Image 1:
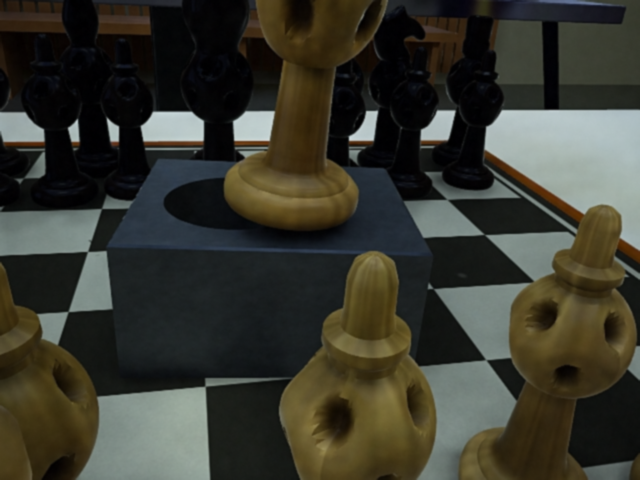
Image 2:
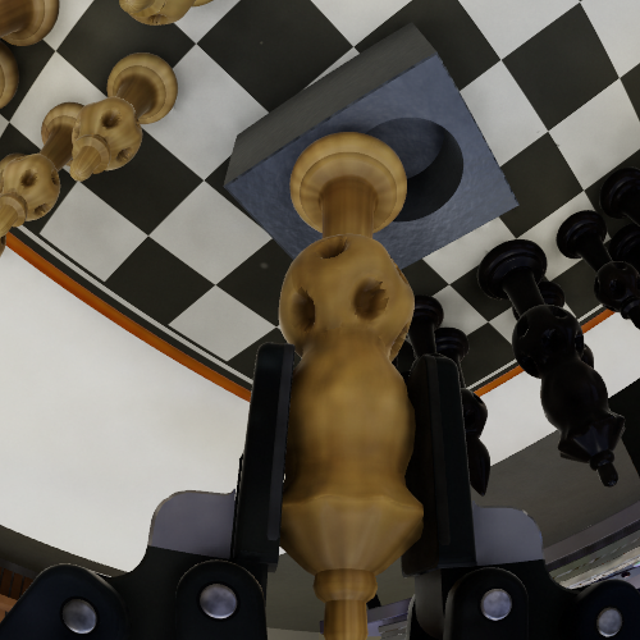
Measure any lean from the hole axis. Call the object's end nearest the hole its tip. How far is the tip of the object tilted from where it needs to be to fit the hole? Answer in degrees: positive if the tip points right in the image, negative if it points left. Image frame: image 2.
+4°
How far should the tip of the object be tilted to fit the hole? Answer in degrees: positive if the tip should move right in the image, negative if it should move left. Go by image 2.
-4°
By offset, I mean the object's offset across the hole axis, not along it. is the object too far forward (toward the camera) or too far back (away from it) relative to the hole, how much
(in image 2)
too far forward, 4 mm
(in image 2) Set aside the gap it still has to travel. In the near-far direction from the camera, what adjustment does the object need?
Move it farther from the camera.
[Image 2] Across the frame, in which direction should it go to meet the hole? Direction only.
right
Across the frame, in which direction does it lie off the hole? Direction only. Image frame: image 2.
left
